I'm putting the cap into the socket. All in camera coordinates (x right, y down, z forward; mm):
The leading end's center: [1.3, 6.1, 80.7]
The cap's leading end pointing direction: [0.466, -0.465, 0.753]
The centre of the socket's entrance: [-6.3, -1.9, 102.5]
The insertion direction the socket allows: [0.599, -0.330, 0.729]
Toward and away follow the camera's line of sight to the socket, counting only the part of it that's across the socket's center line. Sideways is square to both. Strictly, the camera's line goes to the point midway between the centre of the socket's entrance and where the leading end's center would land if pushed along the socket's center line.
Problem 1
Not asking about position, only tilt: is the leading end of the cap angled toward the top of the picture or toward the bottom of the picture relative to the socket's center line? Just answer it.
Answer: Up
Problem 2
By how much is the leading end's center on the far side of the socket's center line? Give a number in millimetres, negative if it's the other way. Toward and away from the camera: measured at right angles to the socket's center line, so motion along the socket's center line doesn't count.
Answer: -17
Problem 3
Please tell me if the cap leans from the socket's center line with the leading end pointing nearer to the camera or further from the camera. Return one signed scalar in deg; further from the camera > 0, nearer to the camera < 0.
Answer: 3
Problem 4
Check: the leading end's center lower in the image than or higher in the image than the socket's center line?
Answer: Lower
